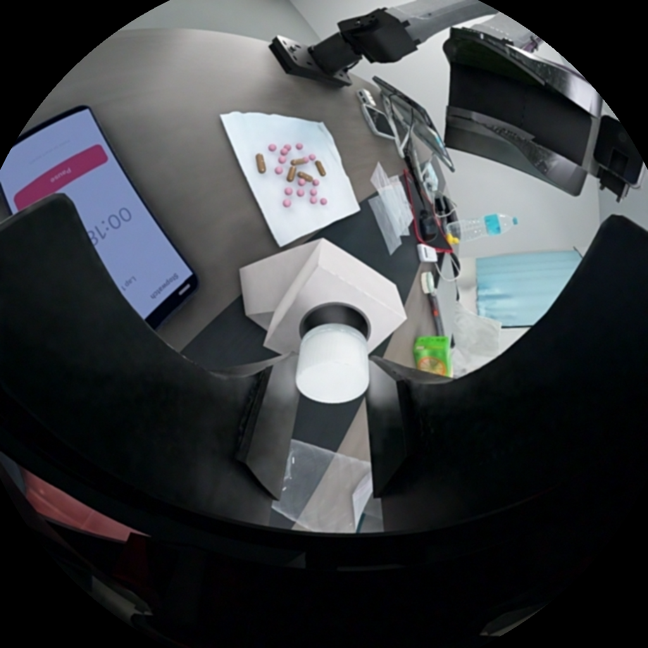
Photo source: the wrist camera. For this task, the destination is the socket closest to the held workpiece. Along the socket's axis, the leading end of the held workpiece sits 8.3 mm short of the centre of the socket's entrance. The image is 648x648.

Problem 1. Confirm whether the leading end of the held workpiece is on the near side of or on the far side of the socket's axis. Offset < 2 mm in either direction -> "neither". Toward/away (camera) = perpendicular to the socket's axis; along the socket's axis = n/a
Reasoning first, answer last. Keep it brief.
Leading end at (333, 349), socket at (334, 332)
Gap along the axis ≈ 8.3 mm
Pushed straight in, it lands at (334, 337)
Its miss has a component of 5.1 px to the far side
Scale that way ≈ 1.51 px/mm
Offset = 5.1 / 1.51 = 3.4 mm
So: Far side
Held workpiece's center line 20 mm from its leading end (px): (332, 383)
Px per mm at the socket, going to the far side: 1.5
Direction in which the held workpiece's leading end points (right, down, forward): [0.06, -0.66, 0.75]
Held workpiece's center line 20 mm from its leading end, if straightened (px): (332, 382)
